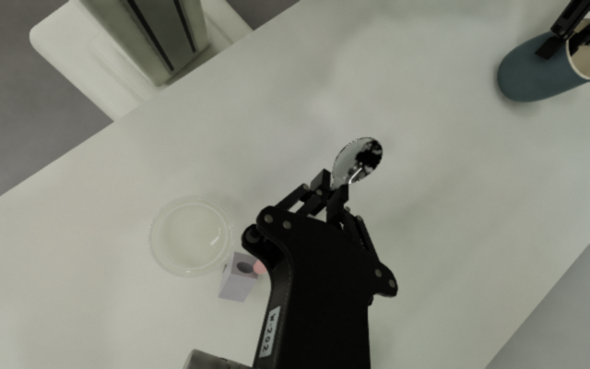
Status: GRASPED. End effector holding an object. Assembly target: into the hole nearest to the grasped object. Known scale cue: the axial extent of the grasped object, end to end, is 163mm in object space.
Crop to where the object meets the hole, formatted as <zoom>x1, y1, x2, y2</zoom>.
<zoom>200, 210, 300, 310</zoom>
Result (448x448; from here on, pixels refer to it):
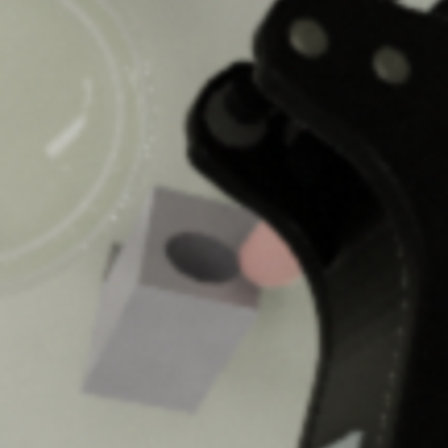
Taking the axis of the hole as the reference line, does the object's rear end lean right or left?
right
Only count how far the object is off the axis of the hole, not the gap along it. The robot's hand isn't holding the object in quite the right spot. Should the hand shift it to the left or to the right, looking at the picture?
It should shift it to the left.
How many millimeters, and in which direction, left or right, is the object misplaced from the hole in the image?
12.0 mm, right
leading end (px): (258, 274)
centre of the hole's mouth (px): (202, 258)
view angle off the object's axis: 38.4°
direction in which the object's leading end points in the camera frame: [-0.53, 0.67, 0.52]
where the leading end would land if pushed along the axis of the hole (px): (255, 279)
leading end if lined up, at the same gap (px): (205, 253)
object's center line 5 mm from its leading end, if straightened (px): (266, 260)
